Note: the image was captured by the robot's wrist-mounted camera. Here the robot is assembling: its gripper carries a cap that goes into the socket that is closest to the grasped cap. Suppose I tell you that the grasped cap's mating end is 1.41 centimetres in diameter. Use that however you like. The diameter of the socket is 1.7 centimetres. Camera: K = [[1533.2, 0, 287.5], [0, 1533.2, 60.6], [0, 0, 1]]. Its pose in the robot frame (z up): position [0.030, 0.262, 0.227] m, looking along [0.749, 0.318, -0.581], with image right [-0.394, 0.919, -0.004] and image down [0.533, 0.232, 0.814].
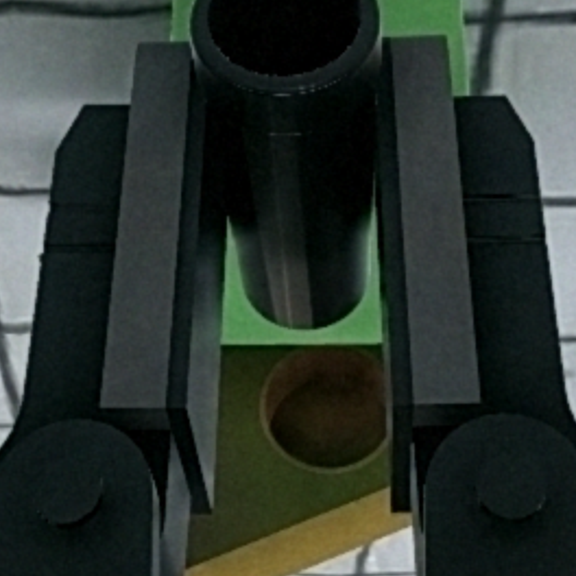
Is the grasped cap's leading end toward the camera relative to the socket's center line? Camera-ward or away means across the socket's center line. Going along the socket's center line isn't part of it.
Yes
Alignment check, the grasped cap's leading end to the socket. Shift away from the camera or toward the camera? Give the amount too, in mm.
Away, 4 mm
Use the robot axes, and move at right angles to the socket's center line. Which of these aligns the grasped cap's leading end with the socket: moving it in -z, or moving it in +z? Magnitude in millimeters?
-z, 4 mm
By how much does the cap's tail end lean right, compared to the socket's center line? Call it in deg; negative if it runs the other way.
0
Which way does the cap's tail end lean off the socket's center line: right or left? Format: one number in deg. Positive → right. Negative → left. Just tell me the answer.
0
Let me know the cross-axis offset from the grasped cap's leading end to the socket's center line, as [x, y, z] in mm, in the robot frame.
[-0.7, 1.6, -4.3]
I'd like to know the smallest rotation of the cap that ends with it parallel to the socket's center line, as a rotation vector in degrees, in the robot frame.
[-1, 2, -1]
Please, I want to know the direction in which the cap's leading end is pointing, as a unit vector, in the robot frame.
[0.90, 0.44, 0.04]
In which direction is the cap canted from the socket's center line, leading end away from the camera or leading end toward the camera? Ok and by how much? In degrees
Toward, 2 degrees
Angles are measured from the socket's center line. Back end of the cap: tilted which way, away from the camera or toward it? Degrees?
Away from the camera, 2°
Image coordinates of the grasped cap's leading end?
(305, 275)
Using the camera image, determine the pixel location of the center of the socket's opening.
(329, 405)
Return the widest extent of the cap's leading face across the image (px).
129 px
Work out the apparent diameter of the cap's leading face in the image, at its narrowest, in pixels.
112 px
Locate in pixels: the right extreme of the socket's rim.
(394, 401)
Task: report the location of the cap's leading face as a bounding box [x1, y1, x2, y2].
[241, 220, 370, 333]
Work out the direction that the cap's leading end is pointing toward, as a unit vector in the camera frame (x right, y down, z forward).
[0.05, 0.61, 0.79]
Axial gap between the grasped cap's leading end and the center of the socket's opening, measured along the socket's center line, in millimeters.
45 mm
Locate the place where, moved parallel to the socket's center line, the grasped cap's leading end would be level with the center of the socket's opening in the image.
(316, 437)
